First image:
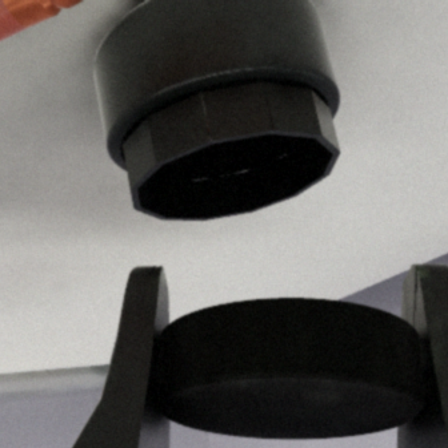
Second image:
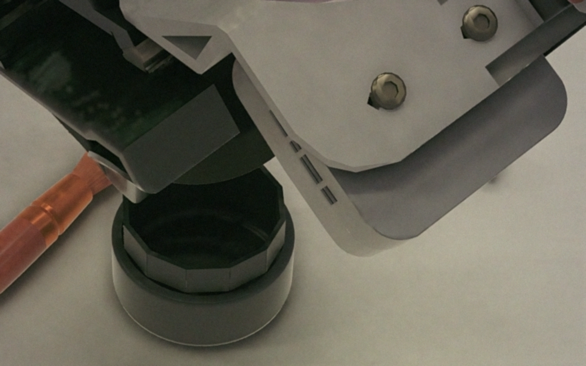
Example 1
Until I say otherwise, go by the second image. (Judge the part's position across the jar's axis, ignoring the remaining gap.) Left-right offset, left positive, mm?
-2 mm
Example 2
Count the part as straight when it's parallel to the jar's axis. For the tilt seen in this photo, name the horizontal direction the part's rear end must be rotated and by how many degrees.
Right, 16°
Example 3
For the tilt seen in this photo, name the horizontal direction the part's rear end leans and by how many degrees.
Left, 16°
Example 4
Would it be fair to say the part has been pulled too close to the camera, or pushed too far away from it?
pushed
